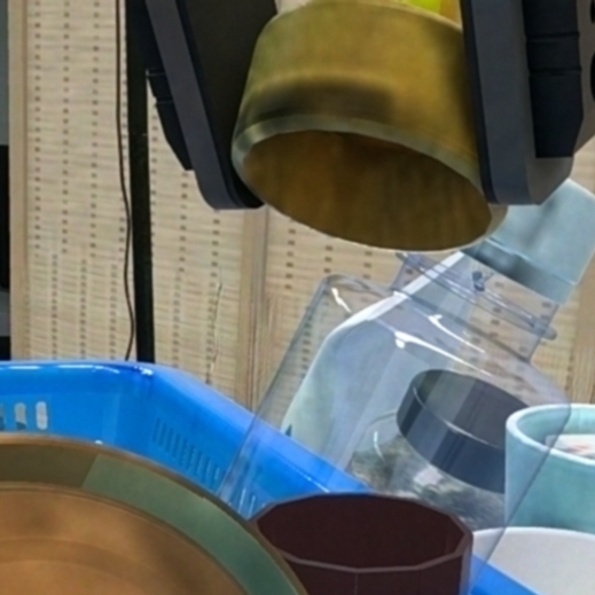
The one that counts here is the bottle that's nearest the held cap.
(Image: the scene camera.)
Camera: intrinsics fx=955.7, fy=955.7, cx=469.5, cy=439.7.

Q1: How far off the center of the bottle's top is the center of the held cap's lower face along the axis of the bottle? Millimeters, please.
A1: 50 mm
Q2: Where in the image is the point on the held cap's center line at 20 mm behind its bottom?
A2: (394, 77)
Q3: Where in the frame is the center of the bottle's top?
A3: (362, 527)
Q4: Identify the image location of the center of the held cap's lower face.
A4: (368, 197)
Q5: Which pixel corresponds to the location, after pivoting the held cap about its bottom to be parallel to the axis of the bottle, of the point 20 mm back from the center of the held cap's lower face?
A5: (377, 52)
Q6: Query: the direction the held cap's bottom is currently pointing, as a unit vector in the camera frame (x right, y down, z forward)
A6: [-0.17, 0.96, -0.20]
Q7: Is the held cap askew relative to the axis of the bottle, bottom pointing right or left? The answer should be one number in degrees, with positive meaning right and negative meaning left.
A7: -8
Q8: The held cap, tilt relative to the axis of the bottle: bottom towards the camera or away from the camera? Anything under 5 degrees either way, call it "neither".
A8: Towards
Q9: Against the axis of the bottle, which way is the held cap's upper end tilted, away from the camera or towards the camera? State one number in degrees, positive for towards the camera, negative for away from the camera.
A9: -26
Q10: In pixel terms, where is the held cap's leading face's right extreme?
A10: (503, 227)
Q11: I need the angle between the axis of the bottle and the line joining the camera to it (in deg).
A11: 69 degrees
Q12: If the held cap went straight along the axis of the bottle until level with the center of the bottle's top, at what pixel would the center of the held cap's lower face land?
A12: (349, 517)
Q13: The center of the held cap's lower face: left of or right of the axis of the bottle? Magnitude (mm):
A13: Left, 2 mm
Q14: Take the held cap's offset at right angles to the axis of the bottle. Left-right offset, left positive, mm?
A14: 2 mm
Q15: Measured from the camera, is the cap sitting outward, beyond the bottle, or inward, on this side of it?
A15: Outward
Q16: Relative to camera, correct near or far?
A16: Near
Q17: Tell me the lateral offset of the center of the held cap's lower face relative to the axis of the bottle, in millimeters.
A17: 5 mm
